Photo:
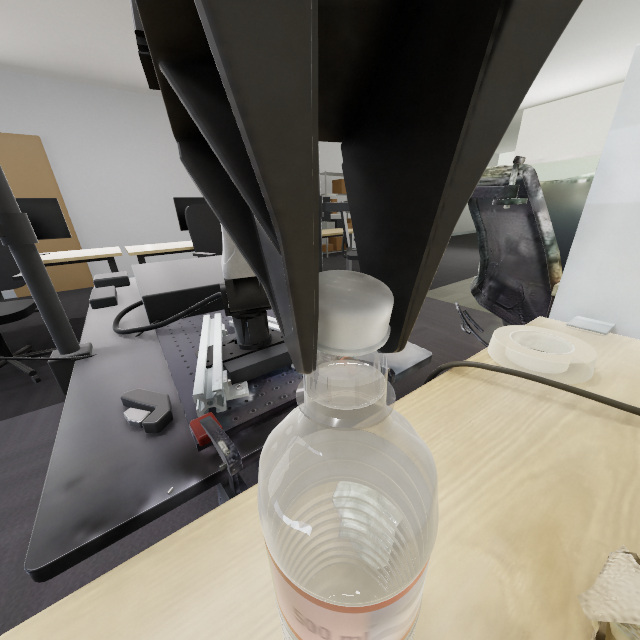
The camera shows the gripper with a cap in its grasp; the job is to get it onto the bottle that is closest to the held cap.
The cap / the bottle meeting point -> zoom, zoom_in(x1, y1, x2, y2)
zoom_in(260, 250, 400, 390)
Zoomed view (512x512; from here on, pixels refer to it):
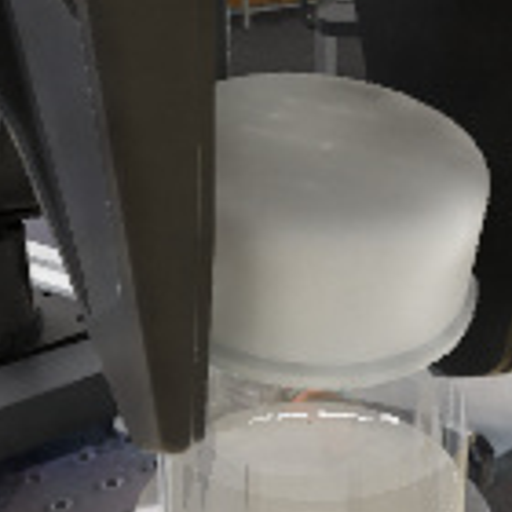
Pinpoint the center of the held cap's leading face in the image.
(299, 271)
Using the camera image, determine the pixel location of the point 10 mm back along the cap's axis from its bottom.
(313, 167)
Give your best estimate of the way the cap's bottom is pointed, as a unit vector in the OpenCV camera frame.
[-0.06, 0.81, 0.58]
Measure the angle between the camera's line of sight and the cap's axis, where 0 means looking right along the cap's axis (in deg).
54°
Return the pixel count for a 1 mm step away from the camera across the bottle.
6.4
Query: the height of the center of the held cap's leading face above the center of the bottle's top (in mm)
9 mm
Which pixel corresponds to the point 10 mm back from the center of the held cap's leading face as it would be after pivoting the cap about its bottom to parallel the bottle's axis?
(298, 155)
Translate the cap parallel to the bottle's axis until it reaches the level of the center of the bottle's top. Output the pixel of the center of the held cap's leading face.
(300, 365)
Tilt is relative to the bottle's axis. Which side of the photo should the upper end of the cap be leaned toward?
The left.
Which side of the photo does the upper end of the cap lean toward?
The right.
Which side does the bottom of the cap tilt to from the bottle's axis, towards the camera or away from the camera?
away
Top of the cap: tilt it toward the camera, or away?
Away
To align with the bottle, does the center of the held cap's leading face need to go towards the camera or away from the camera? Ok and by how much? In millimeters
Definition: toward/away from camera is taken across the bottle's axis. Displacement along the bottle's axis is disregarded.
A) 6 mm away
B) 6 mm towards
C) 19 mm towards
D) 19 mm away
B
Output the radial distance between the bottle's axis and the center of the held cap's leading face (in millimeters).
6 mm
